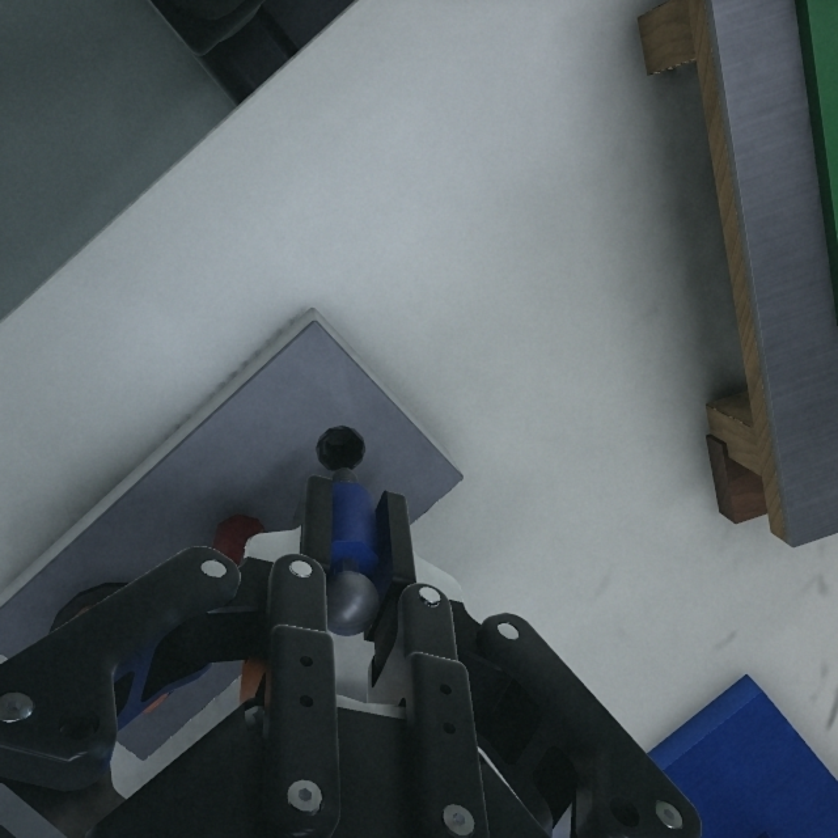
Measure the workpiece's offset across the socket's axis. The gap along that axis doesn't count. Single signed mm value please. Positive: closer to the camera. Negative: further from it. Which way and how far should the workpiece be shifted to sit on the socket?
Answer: 5.8
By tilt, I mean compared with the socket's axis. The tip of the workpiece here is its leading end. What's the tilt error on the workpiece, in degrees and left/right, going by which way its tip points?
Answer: 4° right
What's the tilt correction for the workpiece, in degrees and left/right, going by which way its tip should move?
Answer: 4° left
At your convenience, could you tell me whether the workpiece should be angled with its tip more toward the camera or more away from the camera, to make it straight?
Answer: Away
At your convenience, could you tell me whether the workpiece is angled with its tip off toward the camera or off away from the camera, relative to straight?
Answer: Toward
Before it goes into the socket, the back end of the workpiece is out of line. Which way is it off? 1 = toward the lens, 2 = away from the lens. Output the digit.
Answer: 2
